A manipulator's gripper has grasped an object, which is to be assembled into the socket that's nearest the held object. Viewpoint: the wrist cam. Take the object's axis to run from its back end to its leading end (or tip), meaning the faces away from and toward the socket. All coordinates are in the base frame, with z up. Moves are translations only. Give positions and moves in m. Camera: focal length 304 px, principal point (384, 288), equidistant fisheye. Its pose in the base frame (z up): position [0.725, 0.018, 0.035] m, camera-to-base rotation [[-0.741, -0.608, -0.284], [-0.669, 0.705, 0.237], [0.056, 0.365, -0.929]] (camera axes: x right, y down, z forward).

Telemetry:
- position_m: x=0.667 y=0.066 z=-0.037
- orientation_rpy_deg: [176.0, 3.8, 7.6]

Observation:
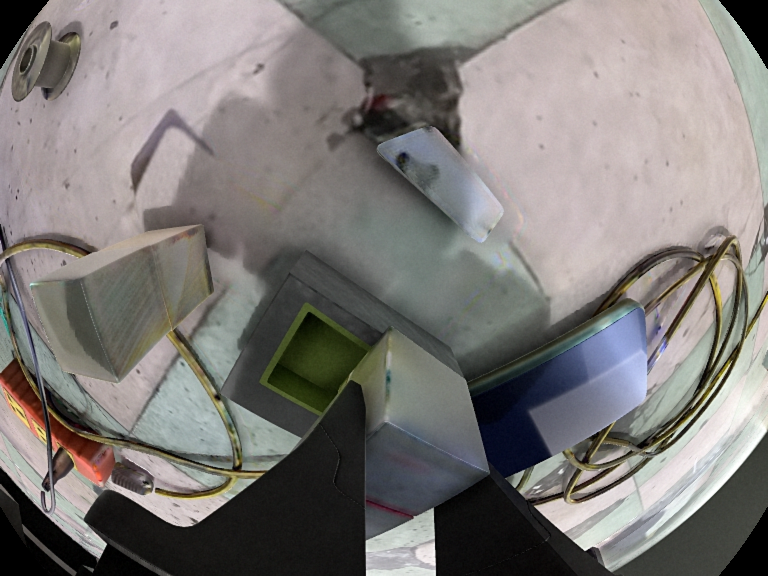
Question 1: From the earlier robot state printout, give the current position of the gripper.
x=0.667 y=0.066 z=-0.037
